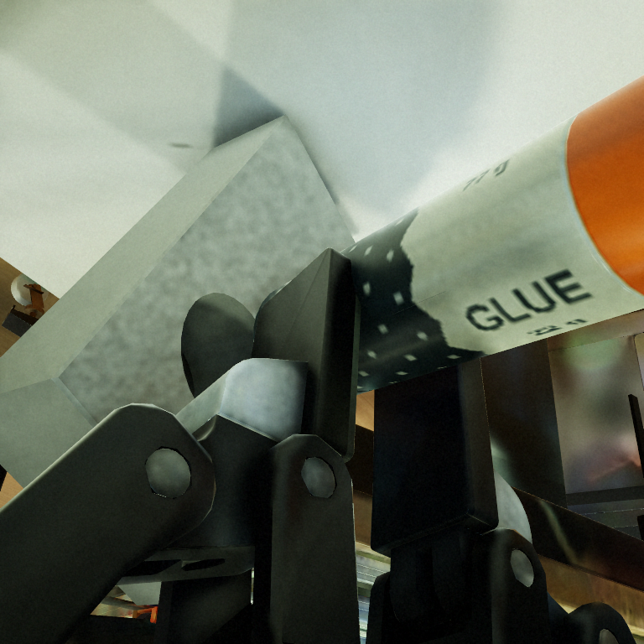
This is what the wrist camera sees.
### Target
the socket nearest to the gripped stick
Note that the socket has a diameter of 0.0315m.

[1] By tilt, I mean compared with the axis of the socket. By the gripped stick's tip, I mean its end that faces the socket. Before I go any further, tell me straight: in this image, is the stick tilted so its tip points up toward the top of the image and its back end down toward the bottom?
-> No
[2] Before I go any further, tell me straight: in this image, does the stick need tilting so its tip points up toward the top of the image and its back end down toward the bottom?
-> Yes
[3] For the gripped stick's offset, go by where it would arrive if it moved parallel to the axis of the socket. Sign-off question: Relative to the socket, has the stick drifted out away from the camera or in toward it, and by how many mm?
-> Out away from the camera, 1.2 mm
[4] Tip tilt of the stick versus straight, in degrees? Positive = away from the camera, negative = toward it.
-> +22.6°
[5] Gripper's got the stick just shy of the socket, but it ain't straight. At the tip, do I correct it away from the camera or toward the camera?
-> Toward
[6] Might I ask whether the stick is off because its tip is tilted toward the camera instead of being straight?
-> No
